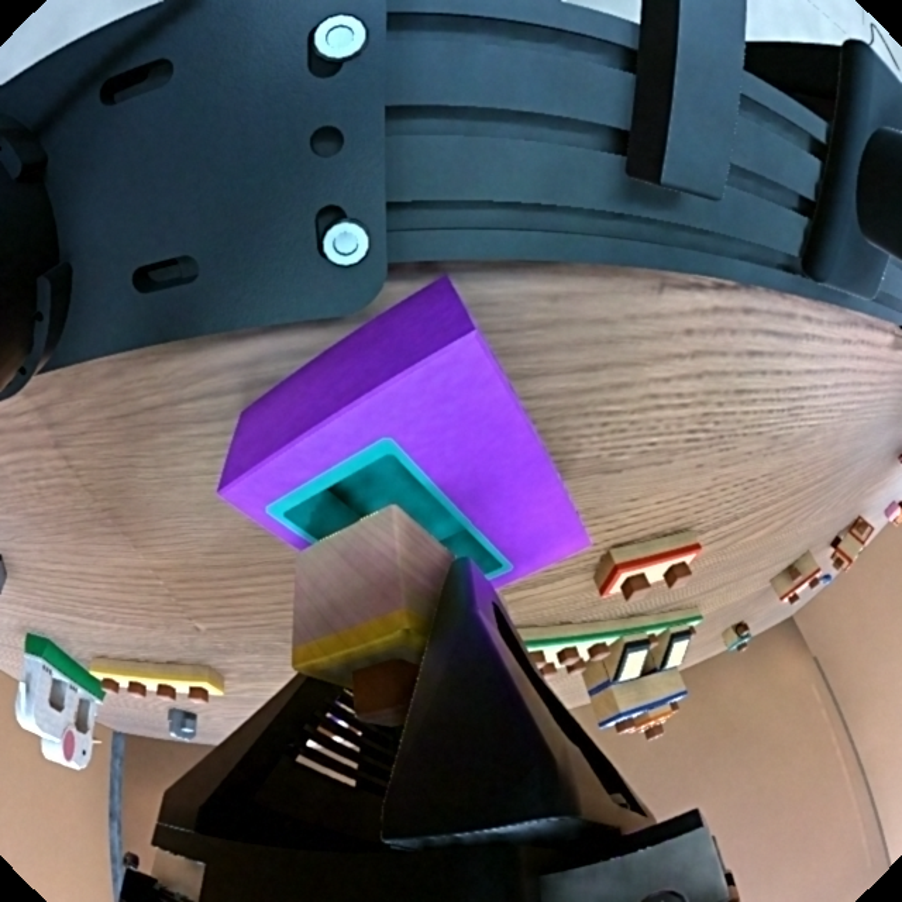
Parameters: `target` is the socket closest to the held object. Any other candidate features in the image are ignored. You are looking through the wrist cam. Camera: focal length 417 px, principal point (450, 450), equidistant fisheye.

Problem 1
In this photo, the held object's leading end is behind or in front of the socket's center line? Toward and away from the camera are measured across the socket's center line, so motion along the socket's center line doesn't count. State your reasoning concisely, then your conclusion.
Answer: Leading end at (413, 579), socket at (406, 546)
Gap along the axis ≈ 10.3 mm
Pushed straight in, it lands at (409, 550)
Its miss has a component of 4.3 px away from the viewer
Scale that way ≈ 1.86 px/mm
Offset = 4.3 / 1.86 = 2.3 mm
Answer: behind

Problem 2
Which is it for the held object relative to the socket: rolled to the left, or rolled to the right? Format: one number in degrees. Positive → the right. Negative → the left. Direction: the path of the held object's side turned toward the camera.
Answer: -1

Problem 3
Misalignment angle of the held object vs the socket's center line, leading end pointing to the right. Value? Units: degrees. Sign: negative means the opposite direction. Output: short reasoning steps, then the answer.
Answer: Leading end at (413, 579)
20 mm back along its center line: (422, 643)
If it were straight, that would be at (423, 643)
The difference has a component of 0.7 px to the left
At about 3.83 px/mm, that's 0.7 / 3.83 = 0.2 mm
Its tail end leans asin(0.2 / 20) = 1° that way, so its leading end points to the right
Answer: 1

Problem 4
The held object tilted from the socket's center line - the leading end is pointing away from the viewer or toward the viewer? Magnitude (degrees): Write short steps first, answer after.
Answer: If it were straight, the held object would be seen about 60° from end-on
It's seen about 59° from end-on
Its tail end leans 60 - 59 = 1° toward the viewer, so its leading end points away from the viewer
Answer: away, 1°

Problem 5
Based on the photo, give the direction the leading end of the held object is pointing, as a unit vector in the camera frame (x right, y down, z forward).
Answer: [-0.17, -0.66, 0.73]

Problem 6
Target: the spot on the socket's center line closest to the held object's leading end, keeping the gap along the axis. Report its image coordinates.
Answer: (410, 575)
